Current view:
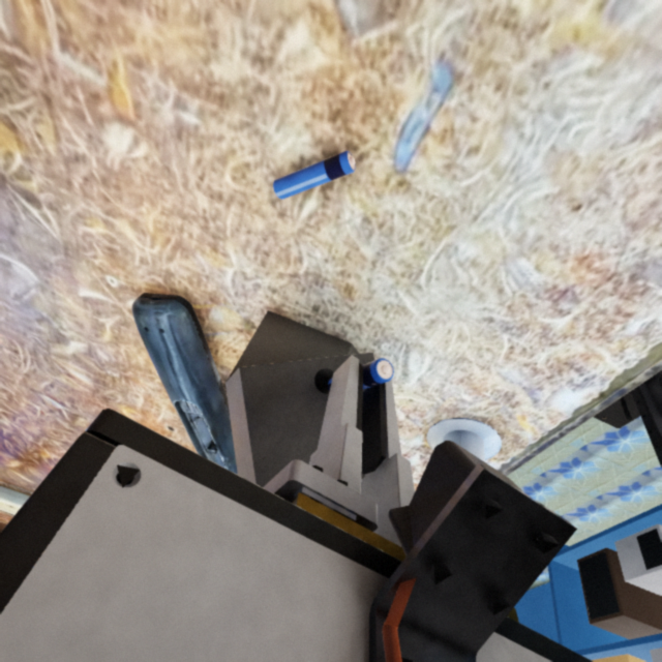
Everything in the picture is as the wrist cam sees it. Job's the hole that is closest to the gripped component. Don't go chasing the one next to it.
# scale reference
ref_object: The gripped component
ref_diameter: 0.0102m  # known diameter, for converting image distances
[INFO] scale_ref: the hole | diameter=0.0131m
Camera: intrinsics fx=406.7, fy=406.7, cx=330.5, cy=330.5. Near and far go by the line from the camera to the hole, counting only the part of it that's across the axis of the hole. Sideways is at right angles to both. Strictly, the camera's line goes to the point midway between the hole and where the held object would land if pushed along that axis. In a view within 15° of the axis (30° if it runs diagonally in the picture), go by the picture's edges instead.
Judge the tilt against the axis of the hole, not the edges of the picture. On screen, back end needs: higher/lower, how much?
Higher, 3°

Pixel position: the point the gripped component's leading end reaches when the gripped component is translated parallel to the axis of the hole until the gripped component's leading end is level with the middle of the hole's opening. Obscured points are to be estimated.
(332, 388)

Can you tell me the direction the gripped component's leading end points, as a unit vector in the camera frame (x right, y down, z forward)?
[-0.48, 0.29, 0.83]

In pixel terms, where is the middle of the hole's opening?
(326, 381)

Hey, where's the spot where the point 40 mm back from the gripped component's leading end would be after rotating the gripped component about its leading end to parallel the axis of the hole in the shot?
(375, 369)

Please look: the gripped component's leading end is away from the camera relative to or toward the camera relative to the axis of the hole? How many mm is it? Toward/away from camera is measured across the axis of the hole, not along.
Away, 1.2 mm

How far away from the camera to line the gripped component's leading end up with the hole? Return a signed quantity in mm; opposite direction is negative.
-1.2

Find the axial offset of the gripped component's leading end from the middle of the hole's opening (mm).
4.1 mm

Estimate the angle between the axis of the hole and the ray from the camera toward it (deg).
26°

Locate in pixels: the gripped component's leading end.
(335, 387)

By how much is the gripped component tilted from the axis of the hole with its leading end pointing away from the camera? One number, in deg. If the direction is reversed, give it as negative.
-4

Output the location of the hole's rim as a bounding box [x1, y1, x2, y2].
[314, 368, 338, 394]

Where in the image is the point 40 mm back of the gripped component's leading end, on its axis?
(382, 370)
